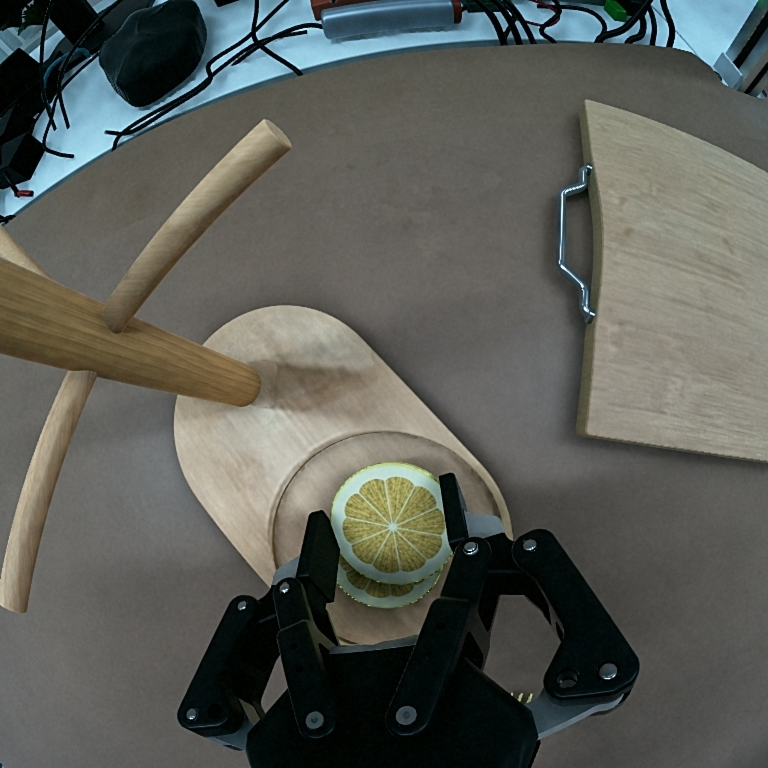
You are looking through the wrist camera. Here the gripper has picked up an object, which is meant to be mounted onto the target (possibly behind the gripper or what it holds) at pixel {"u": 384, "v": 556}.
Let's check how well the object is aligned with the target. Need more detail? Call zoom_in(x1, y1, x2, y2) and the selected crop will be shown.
zoom_in(230, 350, 520, 640)
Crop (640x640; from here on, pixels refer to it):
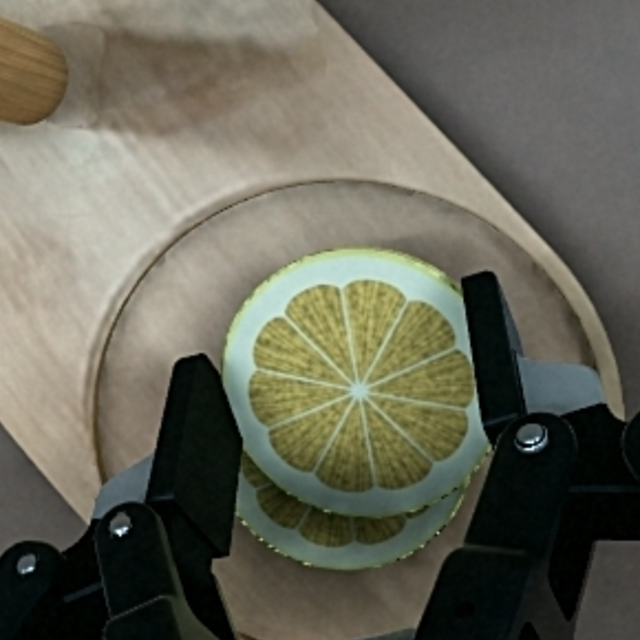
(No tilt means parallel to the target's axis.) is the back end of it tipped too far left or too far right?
left
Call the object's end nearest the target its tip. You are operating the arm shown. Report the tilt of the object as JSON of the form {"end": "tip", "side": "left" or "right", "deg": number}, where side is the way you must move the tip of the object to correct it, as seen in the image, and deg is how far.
{"end": "tip", "side": "left", "deg": 3}
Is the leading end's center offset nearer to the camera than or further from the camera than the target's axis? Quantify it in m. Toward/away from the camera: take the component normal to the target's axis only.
0.0204 m nearer
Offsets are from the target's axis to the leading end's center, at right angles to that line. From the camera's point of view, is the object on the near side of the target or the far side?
The near side.
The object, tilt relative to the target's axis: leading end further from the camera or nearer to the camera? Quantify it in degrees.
7° nearer
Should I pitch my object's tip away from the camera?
Yes.
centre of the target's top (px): (341, 455)
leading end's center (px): (362, 384)
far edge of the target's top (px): (298, 563)
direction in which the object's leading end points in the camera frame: [0.20, 0.02, 0.98]
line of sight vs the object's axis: 21°
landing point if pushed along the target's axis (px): (367, 371)
